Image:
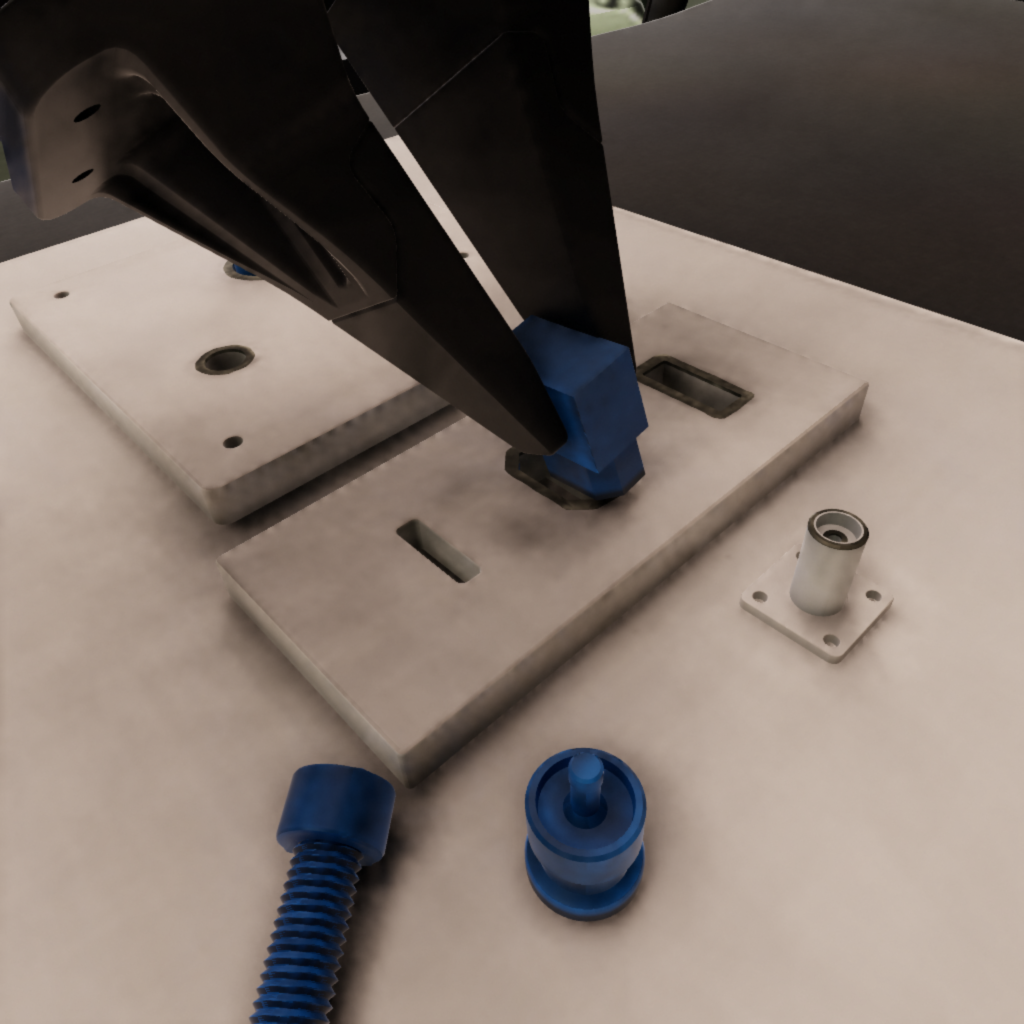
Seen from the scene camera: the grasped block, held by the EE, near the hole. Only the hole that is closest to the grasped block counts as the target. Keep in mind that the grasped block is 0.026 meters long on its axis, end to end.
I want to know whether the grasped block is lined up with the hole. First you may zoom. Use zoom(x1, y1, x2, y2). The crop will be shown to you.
zoom(490, 290, 770, 570)
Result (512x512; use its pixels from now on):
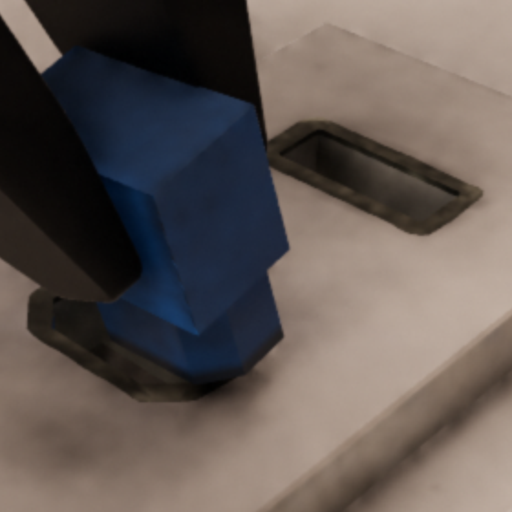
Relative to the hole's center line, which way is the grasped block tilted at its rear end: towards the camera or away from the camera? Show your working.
If it were straight, the grasped block would be seen about 51° from end-on
It's seen about 47° from end-on
Its rear end leans 51 - 47 = 4° towards the camera, so its leading end points away from the camera
So: Towards
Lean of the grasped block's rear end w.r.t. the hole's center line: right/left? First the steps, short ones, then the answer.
Leading end at (183, 332)
20 mm back along its center line: (129, 166)
If it were straight, that would be at (187, 149)
The difference has a component of 58.4 px left
At about 11.9 px/mm, that's 58.4 / 11.9 = 4.9 mm
Its rear end leans asin(4.9 / 20) = 14° that way, so its leading end points right
So: Left
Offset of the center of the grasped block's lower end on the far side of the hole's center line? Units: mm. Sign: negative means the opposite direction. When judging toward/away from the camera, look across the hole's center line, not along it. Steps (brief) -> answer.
Leading end at (183, 332), hole at (130, 331)
Gap along the axis ≈ 2.3 mm
Pushed straight in, it lands at (183, 351)
Its miss has a component of 19.8 px towards the camera
Scale that way ≈ 6.7 px/mm
Offset = 19.8 / 6.7 = 3.0 mm
So: -3.0
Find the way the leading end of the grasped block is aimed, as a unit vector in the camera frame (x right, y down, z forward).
[0.30, 0.66, 0.69]
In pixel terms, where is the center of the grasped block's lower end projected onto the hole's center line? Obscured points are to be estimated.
(130, 312)
